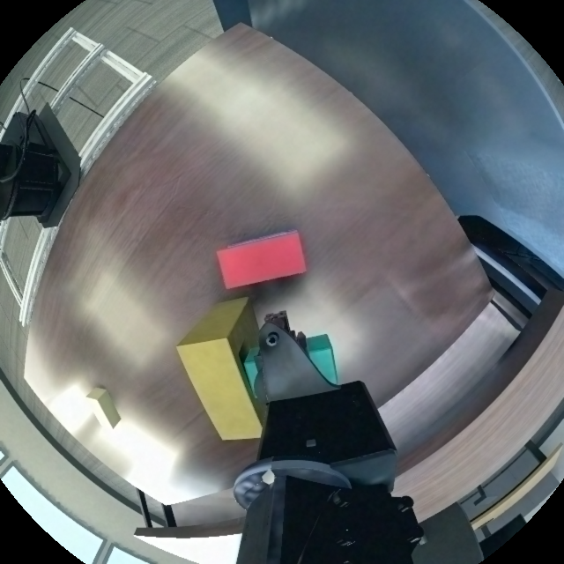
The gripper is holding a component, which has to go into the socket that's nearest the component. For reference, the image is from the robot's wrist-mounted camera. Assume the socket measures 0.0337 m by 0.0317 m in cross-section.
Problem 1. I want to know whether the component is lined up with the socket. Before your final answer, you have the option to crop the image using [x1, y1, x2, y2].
[200, 290, 370, 460]
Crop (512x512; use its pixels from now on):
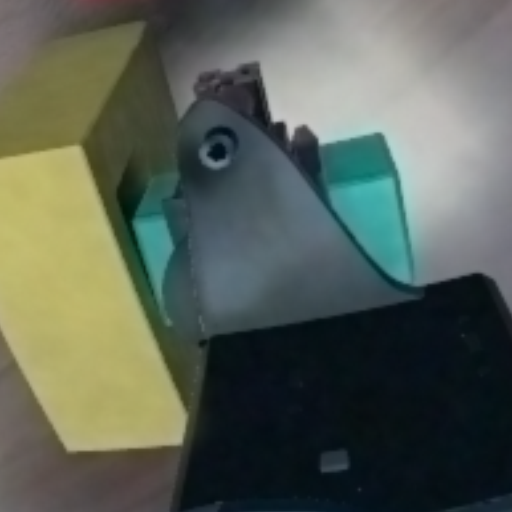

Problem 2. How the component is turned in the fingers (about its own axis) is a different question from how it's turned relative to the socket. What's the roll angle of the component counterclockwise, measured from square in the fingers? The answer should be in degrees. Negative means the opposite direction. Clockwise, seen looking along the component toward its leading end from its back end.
-1

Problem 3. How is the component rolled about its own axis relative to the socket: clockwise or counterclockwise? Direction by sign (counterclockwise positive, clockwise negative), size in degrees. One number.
-6

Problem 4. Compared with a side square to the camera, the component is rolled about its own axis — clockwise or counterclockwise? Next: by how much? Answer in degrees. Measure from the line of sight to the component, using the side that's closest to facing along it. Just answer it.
Counterclockwise, 26°

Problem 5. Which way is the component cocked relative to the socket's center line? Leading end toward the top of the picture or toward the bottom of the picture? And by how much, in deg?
Up, 1°

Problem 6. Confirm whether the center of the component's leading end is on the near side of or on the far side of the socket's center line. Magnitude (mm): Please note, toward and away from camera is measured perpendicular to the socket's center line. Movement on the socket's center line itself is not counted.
Unclear from this view: probably between 2.0 mm to the near side and 8.0 mm to the far side. A closer look or another angle would help.

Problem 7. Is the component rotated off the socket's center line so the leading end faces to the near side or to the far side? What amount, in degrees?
0°

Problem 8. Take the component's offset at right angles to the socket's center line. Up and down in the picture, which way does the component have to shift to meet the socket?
Up

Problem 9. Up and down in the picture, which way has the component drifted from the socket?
Down
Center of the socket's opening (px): [147, 220]
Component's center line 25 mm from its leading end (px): [256, 232]
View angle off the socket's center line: 74°
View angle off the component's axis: 74°
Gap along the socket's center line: 1.0 mm
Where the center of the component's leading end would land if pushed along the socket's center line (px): [152, 249]
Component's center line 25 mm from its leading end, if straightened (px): [256, 231]
